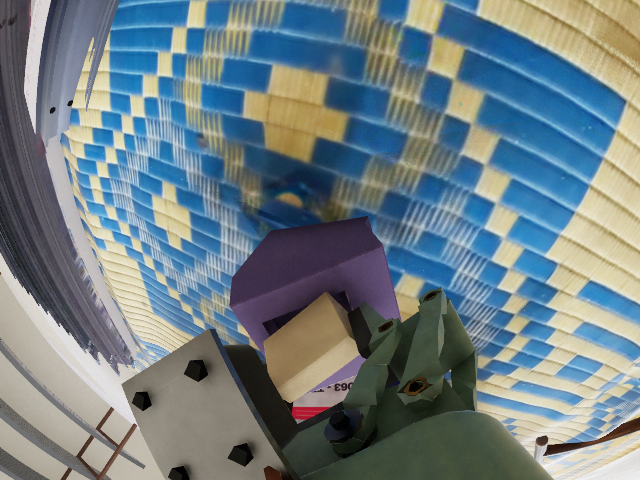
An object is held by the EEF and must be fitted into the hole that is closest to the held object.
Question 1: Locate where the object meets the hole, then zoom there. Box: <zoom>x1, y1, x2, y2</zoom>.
<zoom>200, 240, 410, 450</zoom>
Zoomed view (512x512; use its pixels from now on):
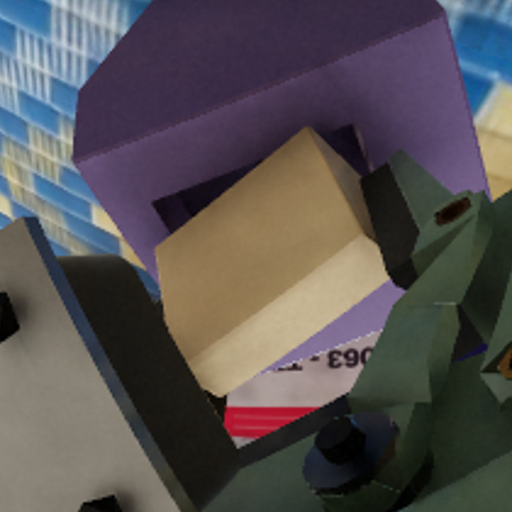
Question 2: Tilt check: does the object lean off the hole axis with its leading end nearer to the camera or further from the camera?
further
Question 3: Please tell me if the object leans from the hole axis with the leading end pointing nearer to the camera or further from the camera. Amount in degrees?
further, 3°
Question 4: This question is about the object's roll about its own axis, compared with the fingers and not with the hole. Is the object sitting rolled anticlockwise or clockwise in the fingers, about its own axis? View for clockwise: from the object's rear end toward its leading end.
anticlockwise
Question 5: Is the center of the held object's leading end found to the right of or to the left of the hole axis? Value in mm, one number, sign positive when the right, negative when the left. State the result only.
+0.4
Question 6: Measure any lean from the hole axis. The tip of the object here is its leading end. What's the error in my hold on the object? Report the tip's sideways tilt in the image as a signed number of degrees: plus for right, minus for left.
-3°
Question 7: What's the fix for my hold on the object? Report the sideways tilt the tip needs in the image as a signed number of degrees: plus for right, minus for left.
3°
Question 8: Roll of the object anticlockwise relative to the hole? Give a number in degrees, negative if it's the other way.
+19
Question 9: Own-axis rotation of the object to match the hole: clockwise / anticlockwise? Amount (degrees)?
clockwise, 19°
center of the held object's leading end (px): [292, 242]
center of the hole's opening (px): [288, 234]
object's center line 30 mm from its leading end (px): [325, 327]
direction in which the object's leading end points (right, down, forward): [-0.24, -0.36, 0.90]
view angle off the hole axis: 45°
